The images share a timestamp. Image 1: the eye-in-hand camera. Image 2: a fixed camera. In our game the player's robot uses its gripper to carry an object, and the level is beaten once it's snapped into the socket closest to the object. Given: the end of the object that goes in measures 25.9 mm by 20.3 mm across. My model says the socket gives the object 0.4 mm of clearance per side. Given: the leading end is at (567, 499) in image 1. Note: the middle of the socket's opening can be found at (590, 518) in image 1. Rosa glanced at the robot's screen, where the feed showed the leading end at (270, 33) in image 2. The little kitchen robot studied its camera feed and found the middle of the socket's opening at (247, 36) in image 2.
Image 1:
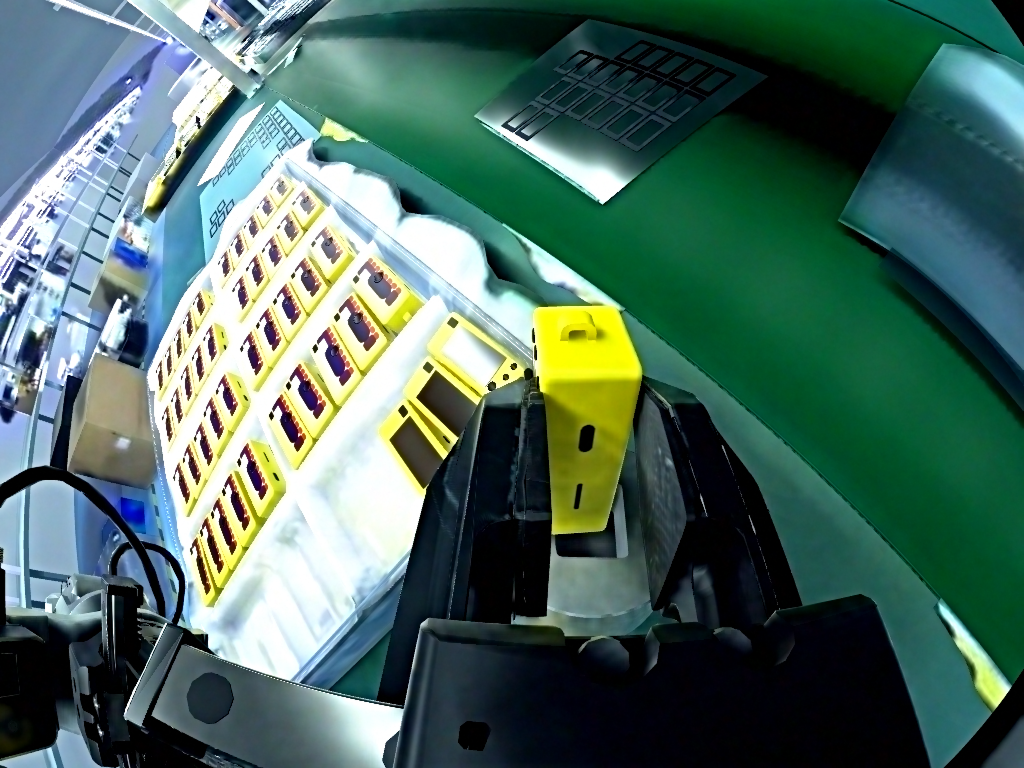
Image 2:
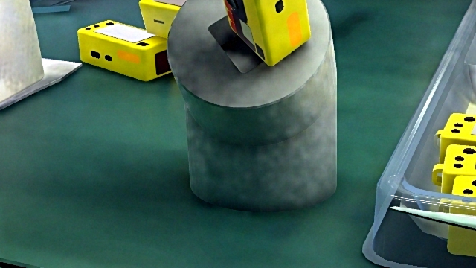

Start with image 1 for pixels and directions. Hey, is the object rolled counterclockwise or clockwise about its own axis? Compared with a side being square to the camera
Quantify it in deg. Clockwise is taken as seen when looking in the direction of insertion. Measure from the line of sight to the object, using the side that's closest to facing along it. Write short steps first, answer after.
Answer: Across its leading end, its midline runs from (534, 501) to (599, 497)
Square to the camera, that would run from (534, 496) to (599, 503)
So it's rolled about 12° counterclockwise
Final answer: counterclockwise, 12 degrees
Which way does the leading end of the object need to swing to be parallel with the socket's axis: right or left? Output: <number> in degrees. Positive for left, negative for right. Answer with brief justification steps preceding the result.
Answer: Leading end at (567, 499)
50 mm back along its center line: (581, 373)
If it were straight, that would be at (586, 373)
The difference has a component of 5.0 px left
At about 4.44 px/mm, that's 5.0 / 4.44 = 1.1 mm
Its back end leans asin(1.1 / 50) = 1° that way, so its leading end points right
Final answer: 1
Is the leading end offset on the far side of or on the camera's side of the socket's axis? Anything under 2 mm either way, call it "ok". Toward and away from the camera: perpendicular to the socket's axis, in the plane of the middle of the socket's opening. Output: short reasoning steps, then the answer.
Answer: Image 1: leading end at (567, 499), socket at (590, 518)
Image 2: leading end at (270, 33), socket at (247, 36)
Let g be the gap along the axis, d the offset away from image 1's camera, and s the offset to the right in image 1
s ≈ -8.2 mm
In image 1 it looks 3.7 mm out along the axis: 0.54 g + 0.84 d + 0.05 s = 3.7
In image 2 it looks -1.5 mm out along the axis: 0.58 g - 0.81 d - 0.11 s = -1.5
Solving: g = 1.4 mm, d = 4.0 mm
Final answer: far side
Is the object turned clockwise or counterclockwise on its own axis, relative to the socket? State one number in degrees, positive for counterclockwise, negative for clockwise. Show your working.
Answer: Across its leading end, its midline runs from (534, 501) to (599, 497)
Matched to the socket, that would run from (534, 498) to (599, 500)
So it's rolled about 6° counterclockwise
Final answer: 6
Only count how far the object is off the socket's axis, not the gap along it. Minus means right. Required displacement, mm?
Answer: -8.2 mm
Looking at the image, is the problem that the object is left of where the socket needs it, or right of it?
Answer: It's left of it.
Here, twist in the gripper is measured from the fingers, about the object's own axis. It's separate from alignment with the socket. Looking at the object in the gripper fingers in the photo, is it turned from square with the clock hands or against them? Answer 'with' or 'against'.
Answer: against
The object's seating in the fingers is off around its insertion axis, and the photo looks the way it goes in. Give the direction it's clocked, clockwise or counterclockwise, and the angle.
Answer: counterclockwise, 5°
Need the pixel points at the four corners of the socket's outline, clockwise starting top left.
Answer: (556, 481), (621, 483), (628, 557), (554, 556)
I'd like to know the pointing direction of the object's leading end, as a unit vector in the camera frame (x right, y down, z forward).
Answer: [0.03, 0.75, 0.66]
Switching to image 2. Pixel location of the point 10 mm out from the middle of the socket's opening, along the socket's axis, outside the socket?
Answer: (243, 21)
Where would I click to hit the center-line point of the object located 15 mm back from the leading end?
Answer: (265, 10)
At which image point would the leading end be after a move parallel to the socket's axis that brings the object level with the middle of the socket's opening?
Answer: (271, 35)
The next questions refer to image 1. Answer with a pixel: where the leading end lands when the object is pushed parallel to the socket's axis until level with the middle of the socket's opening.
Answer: (566, 502)
